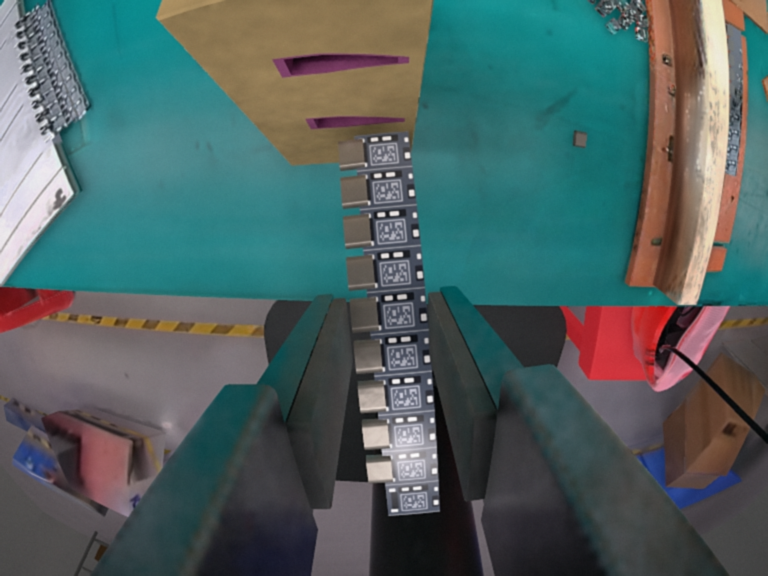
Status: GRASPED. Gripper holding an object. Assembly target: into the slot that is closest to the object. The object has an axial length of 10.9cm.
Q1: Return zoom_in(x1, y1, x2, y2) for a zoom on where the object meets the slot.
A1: zoom_in(210, 20, 590, 400)
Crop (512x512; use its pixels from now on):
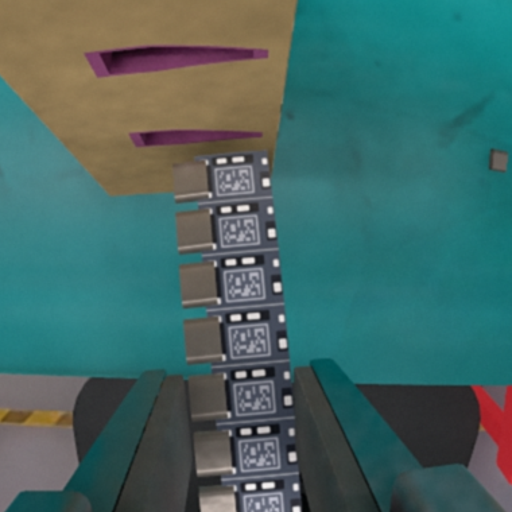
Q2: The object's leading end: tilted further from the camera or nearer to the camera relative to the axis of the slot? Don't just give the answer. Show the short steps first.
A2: If it were straight, the object would be seen about 67° from end-on
It's seen about 64° from end-on
Its tail end leans 67 - 64 = 3° nearer to the camera, so its leading end points further from the camera
=> further
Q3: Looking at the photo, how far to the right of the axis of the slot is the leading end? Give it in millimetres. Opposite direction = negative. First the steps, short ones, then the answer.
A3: Leading end at (219, 154), slot at (196, 136)
Gap along the axis ≈ 4.6 mm
Pushed straight in, it lands at (219, 135)
Its miss has a component of 23.3 px to the right
Scale that way ≈ 4.78 px/mm
Offset = 23.3 / 4.78 = 4.9 mm
=> +4.9
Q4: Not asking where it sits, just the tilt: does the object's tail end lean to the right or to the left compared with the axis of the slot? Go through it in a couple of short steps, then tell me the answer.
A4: Leading end at (219, 154)
50 mm back along its center line: (245, 398)
If it were straight, that would be at (222, 398)
The difference has a component of 22.0 px to the right
At about 5.16 px/mm, that's 22.0 / 5.16 = 4.3 mm
Its tail end leans asin(4.3 / 50) = 5° that way, so its leading end points to the left
=> right
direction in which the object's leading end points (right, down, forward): [-0.10, -0.99, 0.03]
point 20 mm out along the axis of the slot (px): (196, 225)
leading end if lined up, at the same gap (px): (196, 155)
